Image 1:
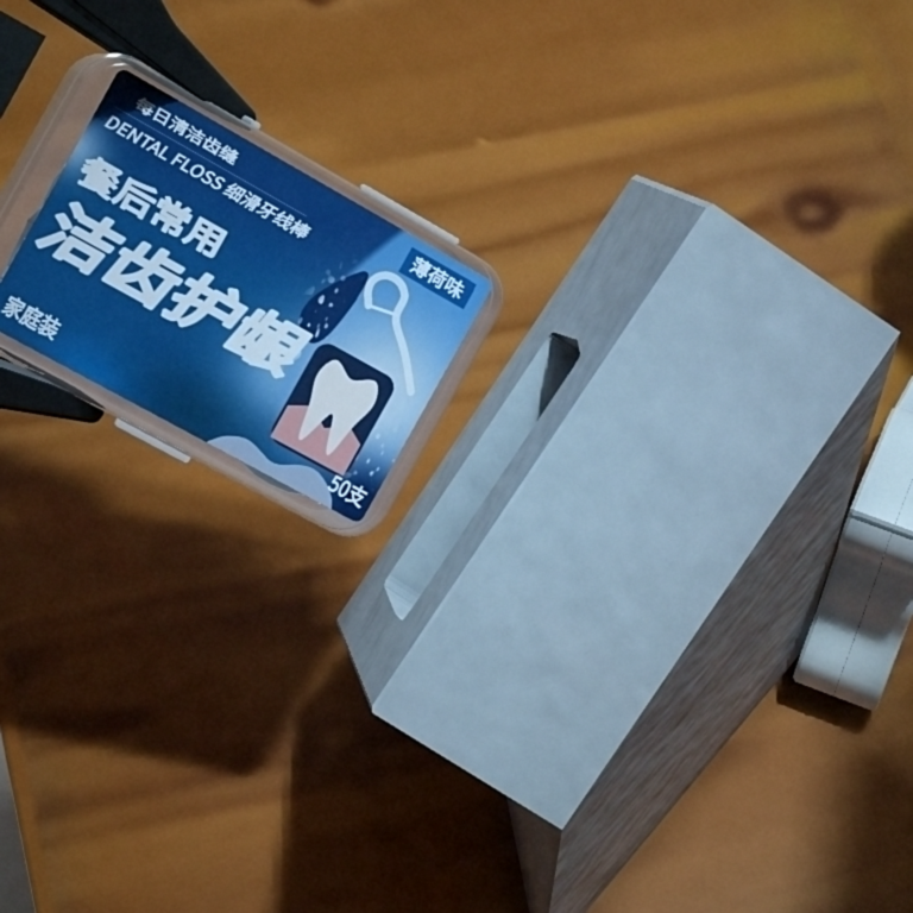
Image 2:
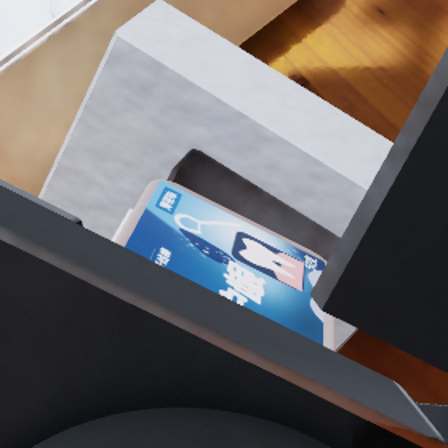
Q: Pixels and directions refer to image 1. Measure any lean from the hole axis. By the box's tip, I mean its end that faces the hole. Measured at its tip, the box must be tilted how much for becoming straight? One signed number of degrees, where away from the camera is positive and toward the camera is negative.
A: -6°

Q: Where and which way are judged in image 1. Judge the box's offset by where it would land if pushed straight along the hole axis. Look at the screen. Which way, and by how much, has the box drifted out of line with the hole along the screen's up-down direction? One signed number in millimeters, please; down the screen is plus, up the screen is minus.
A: -5.2 mm

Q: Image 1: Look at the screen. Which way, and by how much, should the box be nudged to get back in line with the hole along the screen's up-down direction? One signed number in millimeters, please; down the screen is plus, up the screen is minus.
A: +5.2 mm

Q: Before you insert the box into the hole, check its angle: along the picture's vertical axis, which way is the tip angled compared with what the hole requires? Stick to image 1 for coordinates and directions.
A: Up
